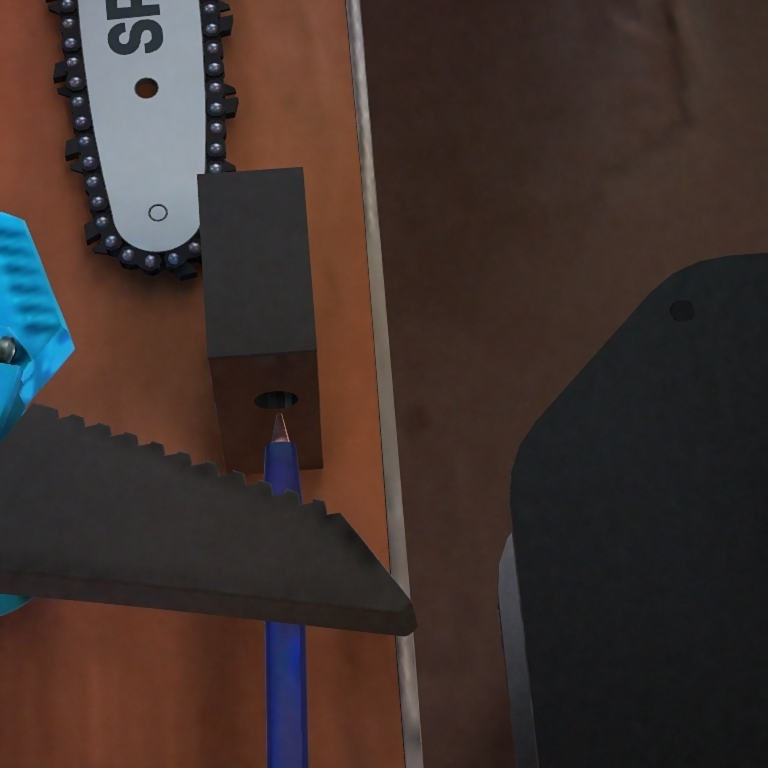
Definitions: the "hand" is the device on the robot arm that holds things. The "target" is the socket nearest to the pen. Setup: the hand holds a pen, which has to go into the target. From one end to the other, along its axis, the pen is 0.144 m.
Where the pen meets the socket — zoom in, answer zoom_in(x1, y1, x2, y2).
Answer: zoom_in(170, 340, 340, 510)
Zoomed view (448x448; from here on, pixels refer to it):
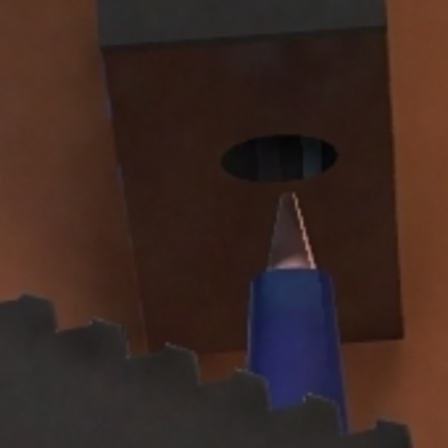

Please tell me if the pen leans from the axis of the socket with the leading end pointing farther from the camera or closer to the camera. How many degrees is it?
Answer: 4° closer
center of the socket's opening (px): (279, 158)
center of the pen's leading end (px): (287, 194)
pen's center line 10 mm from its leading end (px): (293, 301)
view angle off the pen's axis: 71°
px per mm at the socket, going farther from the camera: 4.4
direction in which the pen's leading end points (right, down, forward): [-0.06, -0.94, 0.34]
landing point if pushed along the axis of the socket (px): (285, 158)
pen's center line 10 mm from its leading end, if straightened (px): (295, 298)
